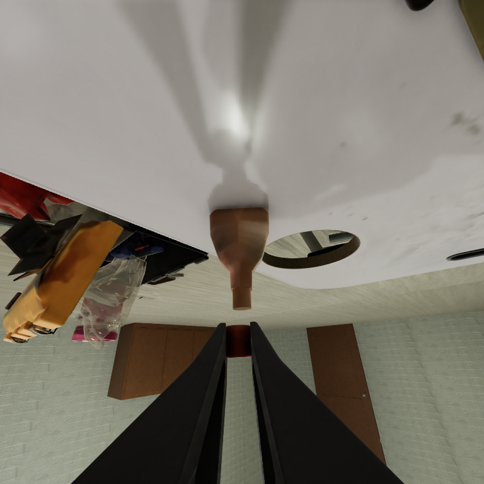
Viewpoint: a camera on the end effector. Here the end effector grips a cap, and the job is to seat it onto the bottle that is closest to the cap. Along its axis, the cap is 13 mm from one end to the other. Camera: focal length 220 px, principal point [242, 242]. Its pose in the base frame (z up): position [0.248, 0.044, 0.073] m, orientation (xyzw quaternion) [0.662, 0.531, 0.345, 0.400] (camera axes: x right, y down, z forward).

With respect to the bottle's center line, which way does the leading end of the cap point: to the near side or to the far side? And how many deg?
0°

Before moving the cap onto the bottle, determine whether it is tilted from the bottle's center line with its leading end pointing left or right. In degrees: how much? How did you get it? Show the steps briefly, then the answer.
Leading end at [238, 325]
10 mm back along its center line: [238, 349]
If it were straight, that would be at [238, 349]
The difference has a component of 0.1 px right
At about 2.18 px/mm, that's 0.1 / 2.18 = 0.0 mm
Its tail end leans asin(0.0 / 10) = 0° that way
=> 0°

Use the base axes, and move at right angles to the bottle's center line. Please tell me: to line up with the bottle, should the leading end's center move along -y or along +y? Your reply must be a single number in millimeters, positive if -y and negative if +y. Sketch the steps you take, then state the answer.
Move right ≈ 2.2 mm, along [0.20, 0.98, 0.00]
Move to the far side ≈ -1.7 mm, along [0.98, -0.20, 0.00]
y: 2.2 × 0.98 + -1.7 × -0.2 = 2.5 mm
=> -2.5

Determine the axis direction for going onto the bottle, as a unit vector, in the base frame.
[0.00, 0.00, -1.00]

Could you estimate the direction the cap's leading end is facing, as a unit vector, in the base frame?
[0.01, 0.00, -1.00]

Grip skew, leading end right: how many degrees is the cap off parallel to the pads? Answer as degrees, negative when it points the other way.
0

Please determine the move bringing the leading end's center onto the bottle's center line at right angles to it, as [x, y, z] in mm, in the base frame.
[-1.2, 2.5, 0.0]

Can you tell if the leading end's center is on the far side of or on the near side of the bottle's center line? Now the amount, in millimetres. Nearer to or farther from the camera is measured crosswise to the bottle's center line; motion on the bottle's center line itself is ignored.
Hard to tell from this view: probably between 7.0 mm to the near side and 5.0 mm to the far side. I'd look again from closer, or from another side.

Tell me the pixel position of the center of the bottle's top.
[242, 308]

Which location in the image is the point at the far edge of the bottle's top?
[242, 310]

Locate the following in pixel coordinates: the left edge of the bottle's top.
[232, 309]

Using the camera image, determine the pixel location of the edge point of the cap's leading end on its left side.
[224, 326]

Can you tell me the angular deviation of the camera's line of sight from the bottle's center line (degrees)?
81

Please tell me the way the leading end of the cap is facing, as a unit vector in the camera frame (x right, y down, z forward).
[-0.04, -0.89, 0.45]

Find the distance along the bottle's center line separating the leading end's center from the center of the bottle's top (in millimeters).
7.6

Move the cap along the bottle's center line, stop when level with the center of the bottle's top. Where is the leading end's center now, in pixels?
[237, 309]
